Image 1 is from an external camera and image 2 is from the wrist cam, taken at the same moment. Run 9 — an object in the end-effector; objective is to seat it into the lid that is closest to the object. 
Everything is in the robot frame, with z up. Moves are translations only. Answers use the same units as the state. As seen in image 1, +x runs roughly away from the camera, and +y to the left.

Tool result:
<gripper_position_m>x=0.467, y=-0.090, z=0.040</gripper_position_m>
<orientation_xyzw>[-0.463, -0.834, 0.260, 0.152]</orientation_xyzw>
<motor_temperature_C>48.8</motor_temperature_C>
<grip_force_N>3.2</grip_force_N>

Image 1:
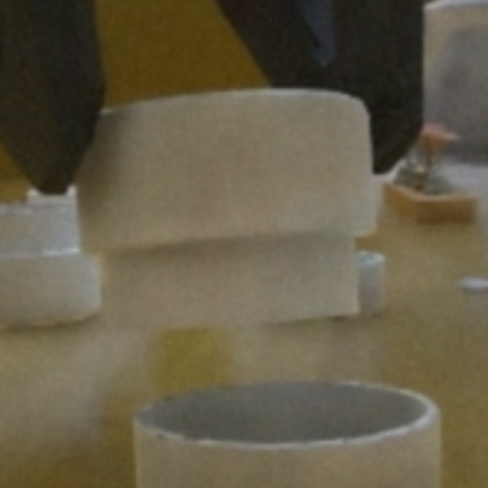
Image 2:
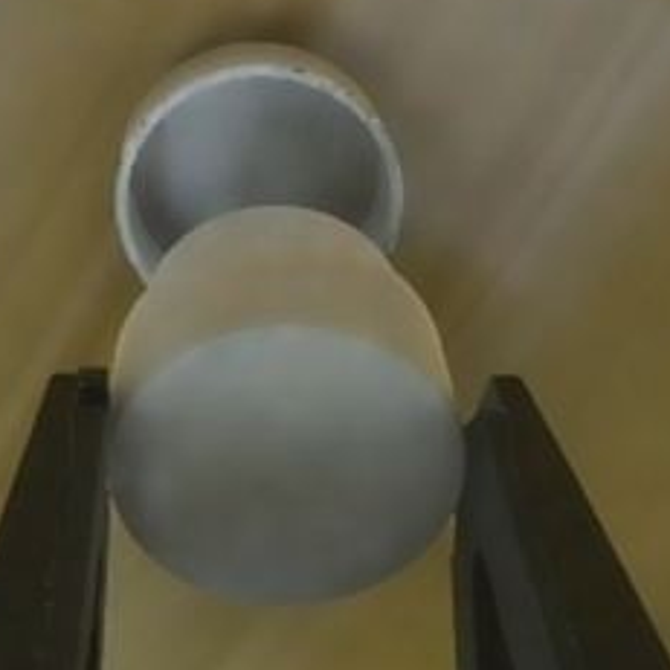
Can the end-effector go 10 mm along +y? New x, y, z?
x=0.467, y=-0.080, z=0.040

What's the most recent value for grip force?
3.2 N
